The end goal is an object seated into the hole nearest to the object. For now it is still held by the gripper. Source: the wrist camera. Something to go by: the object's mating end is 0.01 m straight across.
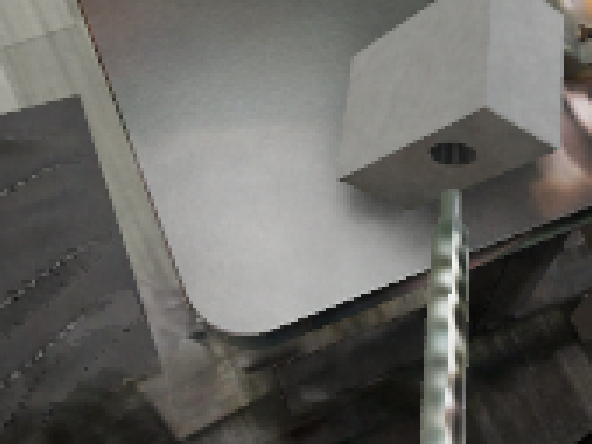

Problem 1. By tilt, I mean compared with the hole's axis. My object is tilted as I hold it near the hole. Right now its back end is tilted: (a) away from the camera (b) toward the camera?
b
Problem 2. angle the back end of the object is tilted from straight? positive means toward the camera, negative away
+15°
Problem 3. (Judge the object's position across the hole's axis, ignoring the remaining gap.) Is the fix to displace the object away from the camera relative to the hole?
Yes
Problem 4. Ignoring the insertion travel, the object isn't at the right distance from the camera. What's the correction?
Move it farther from the camera.
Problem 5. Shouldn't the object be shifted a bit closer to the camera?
No
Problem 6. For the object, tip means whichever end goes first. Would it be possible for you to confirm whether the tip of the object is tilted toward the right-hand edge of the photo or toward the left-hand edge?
It is tilted toward the left-hand edge.
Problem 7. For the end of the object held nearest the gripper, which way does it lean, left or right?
right
